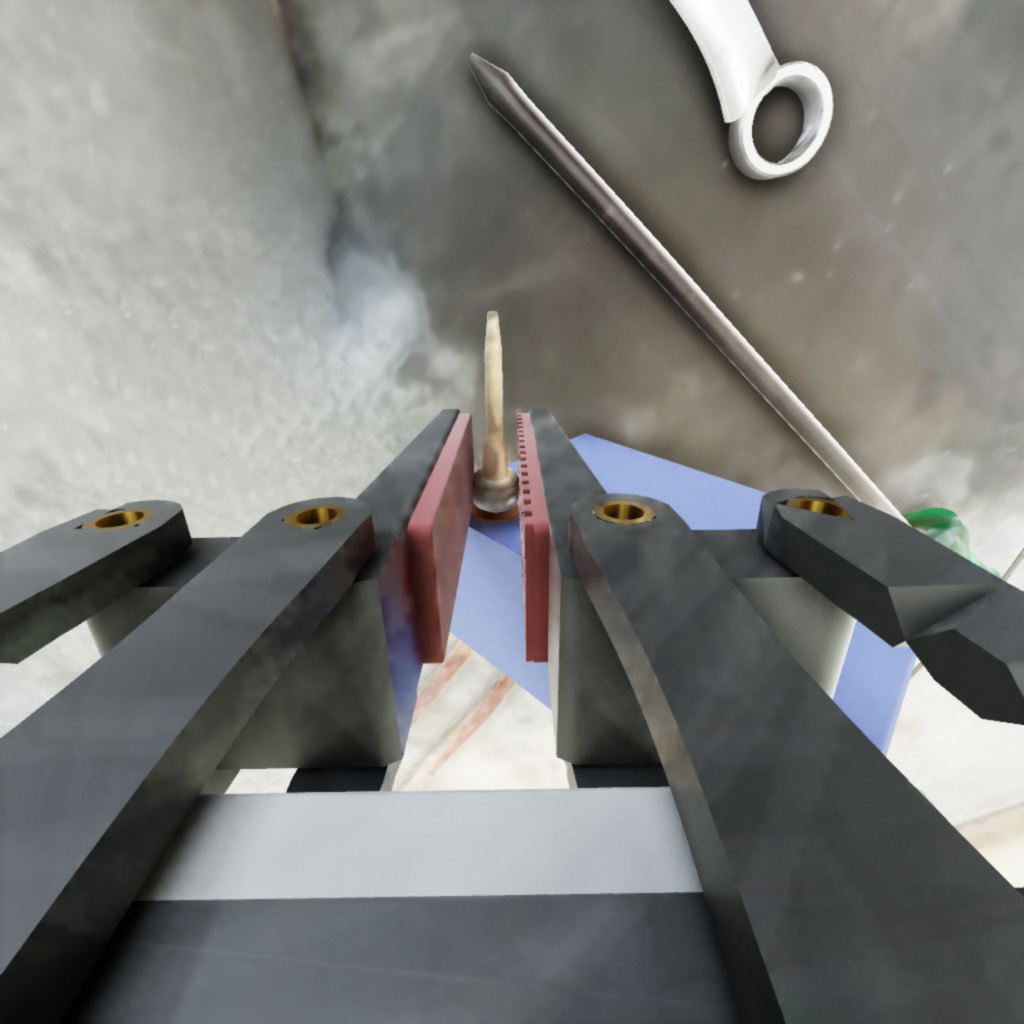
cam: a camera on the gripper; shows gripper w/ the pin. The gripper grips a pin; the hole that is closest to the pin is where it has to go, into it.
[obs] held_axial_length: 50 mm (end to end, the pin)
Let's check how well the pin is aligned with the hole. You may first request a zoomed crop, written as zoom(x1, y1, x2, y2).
zoom(340, 320, 630, 610)
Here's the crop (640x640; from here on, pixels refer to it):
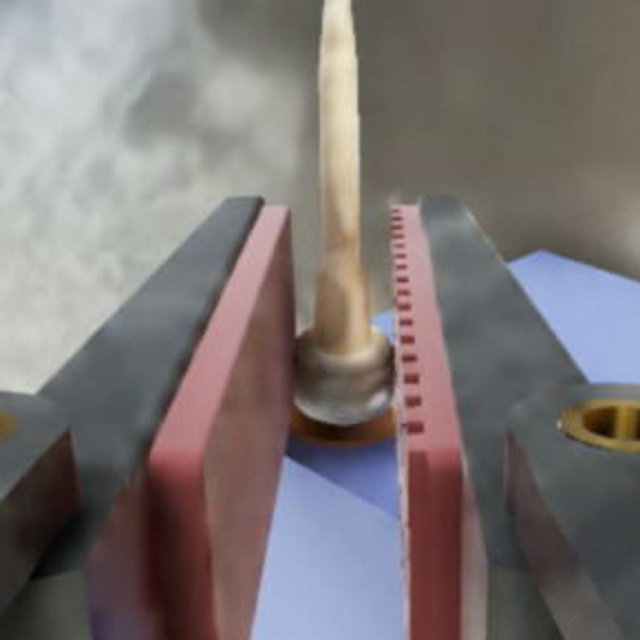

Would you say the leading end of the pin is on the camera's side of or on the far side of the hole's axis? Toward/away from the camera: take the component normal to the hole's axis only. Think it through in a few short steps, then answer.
Leading end at x=344, y=407, hole at x=340, y=415
Gap along the axis ≈ 3.9 mm
Pushed straight in, it lands at x=343, y=435
Its miss has a component of 19.7 px towards the camera
Scale that way ≈ 4.0 px/mm
Offset = 19.7 / 4.0 = 4.9 mm
Answer: camera's side

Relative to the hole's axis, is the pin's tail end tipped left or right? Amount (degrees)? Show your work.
Leading end at x=344, y=407
30 mm back along its center line: x=340, y=180
If it were straight, that would be at x=348, y=159
The difference has a component of 7.9 px left
At about 9.62 px/mm, that's 7.9 / 9.62 = 0.8 mm
Its tail end leans asin(0.8 / 30) = 2° that way, so its leading end points right
Answer: 2° left

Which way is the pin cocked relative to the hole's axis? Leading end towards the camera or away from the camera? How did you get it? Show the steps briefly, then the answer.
If it were straight, the pin would be seen about 61° from end-on
It's seen about 50° from end-on
Its tail end leans 61 - 50 = 11° towards the camera, so its leading end points away from the camera
Answer: away
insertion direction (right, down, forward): [-0.03, 0.87, 0.49]
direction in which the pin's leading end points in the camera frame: [-0.01, 0.76, 0.65]
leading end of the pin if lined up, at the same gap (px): x=341, y=388
